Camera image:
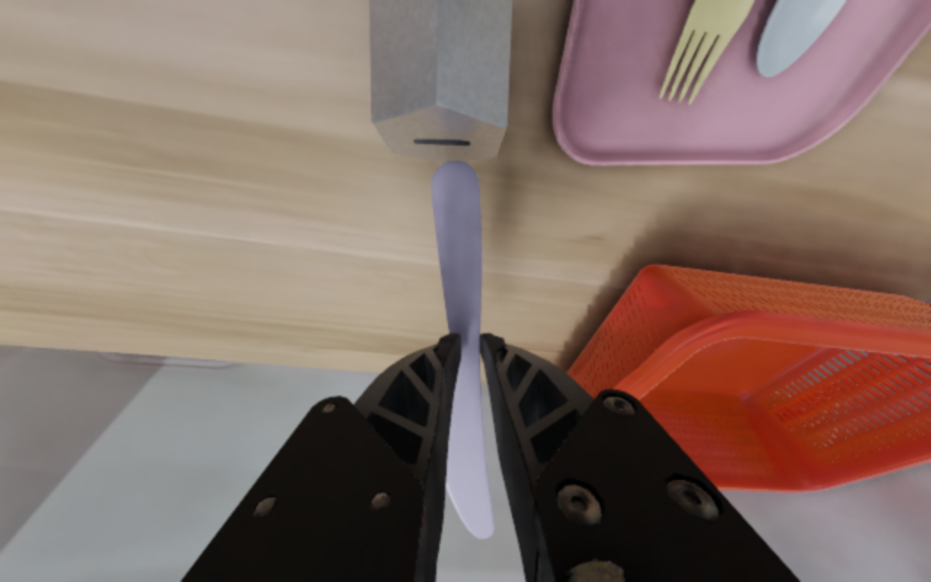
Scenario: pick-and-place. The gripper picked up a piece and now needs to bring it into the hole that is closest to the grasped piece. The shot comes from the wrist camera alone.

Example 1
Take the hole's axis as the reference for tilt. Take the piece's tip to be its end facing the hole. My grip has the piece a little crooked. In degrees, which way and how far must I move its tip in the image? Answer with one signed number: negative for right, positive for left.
-4°
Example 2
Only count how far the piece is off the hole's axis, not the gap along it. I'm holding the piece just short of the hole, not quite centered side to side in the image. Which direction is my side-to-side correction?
Leftward.
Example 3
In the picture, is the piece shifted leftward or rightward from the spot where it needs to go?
It's shifted rightward.
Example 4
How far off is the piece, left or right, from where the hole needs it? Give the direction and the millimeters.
5.2 mm right
